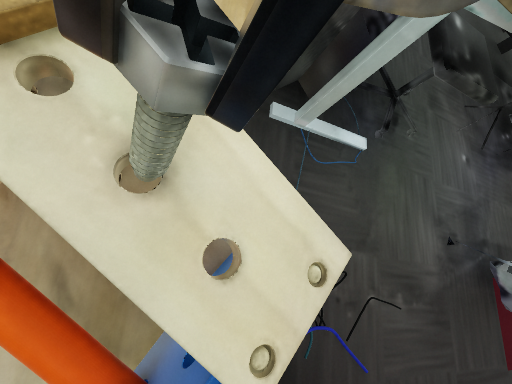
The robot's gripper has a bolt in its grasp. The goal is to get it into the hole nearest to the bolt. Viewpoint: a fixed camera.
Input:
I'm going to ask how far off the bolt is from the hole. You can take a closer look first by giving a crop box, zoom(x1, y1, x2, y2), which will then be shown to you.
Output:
zoom(40, 100, 200, 260)
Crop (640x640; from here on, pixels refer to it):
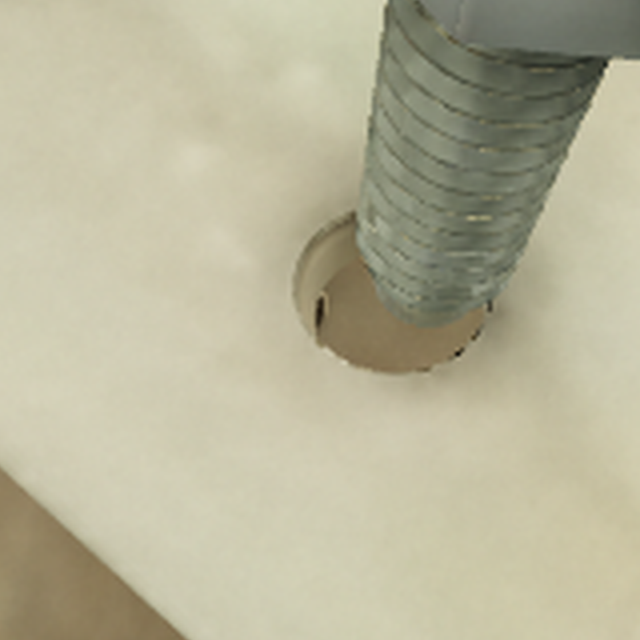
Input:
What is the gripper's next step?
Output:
Tilt the bolt's back end 9° left and 8° towards the camera, pivoting on its lower end. Shift the bolt 2 mm left and 1 mm away from the camera. Then guide it straight in.
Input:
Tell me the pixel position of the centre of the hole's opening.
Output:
(396, 289)
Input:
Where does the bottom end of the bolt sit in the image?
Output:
(426, 288)
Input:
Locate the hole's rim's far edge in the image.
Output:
(385, 208)
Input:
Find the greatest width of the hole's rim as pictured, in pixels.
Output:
191
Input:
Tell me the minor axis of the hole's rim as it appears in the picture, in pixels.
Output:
161
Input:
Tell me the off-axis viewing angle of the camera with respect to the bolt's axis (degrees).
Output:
26
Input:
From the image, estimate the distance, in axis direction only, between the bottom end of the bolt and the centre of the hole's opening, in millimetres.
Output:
3
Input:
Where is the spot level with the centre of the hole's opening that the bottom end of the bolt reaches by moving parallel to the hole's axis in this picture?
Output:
(427, 299)
